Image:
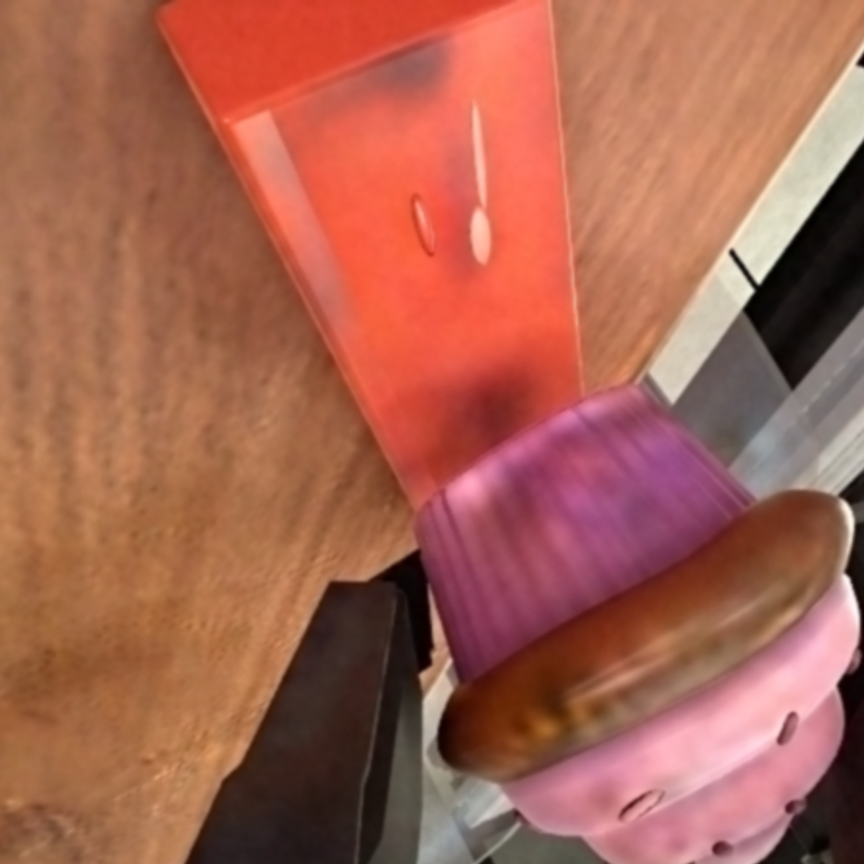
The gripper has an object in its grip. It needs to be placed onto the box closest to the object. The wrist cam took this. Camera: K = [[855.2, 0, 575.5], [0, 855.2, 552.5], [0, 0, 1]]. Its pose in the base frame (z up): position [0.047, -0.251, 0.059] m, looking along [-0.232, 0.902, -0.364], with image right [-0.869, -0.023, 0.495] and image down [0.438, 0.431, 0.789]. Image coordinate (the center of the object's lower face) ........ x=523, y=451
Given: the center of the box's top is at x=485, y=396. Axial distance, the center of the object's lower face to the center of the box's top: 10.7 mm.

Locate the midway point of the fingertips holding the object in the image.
x=630, y=614
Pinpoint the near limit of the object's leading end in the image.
x=511, y=433
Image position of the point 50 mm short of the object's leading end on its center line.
x=748, y=819
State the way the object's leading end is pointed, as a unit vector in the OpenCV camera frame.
[-0.52, -0.85, 0.00]
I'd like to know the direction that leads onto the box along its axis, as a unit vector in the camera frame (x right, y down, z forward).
[-0.50, -0.79, 0.36]
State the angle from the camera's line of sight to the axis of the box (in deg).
56.7°
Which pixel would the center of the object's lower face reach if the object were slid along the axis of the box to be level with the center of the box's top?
x=481, y=385
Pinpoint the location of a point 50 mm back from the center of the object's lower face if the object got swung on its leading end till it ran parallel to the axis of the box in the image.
x=773, y=845
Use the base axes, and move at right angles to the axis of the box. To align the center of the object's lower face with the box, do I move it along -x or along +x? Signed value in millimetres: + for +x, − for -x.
0
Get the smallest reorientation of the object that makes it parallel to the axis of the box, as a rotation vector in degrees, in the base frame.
[21, 5, 0]
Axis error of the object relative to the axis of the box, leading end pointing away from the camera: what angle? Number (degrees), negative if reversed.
-21.5
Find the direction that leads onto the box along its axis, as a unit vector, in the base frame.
[0.00, 0.00, -1.00]
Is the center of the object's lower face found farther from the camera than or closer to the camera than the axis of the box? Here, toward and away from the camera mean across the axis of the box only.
closer
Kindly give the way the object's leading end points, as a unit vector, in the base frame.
[0.08, -0.36, -0.93]
